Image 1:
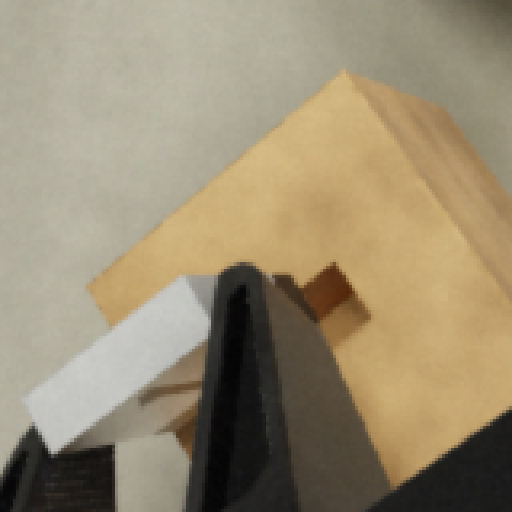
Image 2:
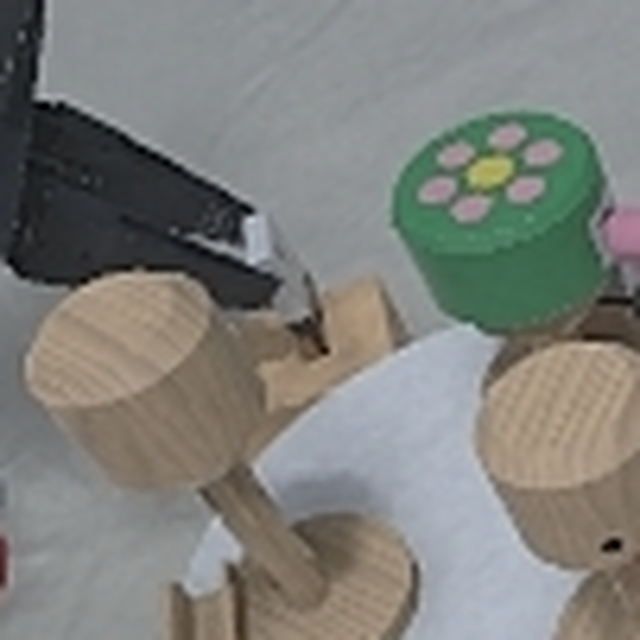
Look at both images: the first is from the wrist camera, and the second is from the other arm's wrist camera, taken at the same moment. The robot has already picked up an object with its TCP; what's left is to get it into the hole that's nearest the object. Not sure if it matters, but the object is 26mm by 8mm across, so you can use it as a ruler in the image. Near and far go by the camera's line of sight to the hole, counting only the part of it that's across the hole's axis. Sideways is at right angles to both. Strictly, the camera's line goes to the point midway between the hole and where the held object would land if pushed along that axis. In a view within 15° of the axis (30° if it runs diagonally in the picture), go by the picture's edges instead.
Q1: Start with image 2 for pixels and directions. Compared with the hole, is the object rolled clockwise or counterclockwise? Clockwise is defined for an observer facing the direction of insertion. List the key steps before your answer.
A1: Across its leading end, its midline runs from x=297, y=318 to x=319, y=310
Matched to the hole, that would run from x=297, y=318 to x=319, y=309
So it's rolled about 2° clockwise
Answer: Clockwise
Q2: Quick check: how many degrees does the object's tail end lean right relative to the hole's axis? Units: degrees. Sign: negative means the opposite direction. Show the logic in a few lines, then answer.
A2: Leading end at x=308, y=314
30 mm back along its center line: x=264, y=248
If it were straight, that would be at x=268, y=247
The difference has a component of 4.3 px left
At about 3.22 px/mm, that's 4.3 / 3.22 = 1.3 mm
Its tail end leans asin(1.3 / 30) = 2° that way, so its leading end points right
Answer: -2
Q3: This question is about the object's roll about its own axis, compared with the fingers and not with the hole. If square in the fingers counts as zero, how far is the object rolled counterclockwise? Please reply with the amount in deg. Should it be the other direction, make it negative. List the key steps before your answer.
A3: Across its leading end, its midline runs from x=297, y=318 to x=319, y=310
Square in the fingers, that would run from x=297, y=318 to x=319, y=310
So it's rolled about 0°
Answer: 0
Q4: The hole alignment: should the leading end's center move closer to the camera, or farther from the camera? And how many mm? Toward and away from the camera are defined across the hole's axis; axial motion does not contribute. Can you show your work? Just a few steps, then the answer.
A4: Image 2: leading end at x=308, y=314, hole at x=311, y=334
Image 1: leading end at x=237, y=351, hole at x=278, y=349
Let g be the gap along the axis, d the offset away from image 2's camera, and s the offset to the right in image 2
s ≈ 2.5 mm
In image 2 it looks 6.2 mm out along the axis: 0.8 g + 0.6 d = 6.2
In image 1 it looks 0.2 mm across the axis (down is positive): 0.75 d - 0.67 s = 0.2
Solving: g = 5.9 mm, d = 2.5 mm
Answer: Closer, 2.5 mm
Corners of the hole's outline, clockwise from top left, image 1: x=188, y=379, x=334, y=260, x=372, y=317, x=223, y=437
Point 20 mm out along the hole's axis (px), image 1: x=215, y=350
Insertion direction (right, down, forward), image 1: [0.39, 0.20, 0.90]
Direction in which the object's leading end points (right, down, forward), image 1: [0.37, 0.16, 0.91]
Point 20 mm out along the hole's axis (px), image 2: x=285, y=291
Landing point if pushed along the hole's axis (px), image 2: x=315, y=326
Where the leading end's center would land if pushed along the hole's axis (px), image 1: x=255, y=351
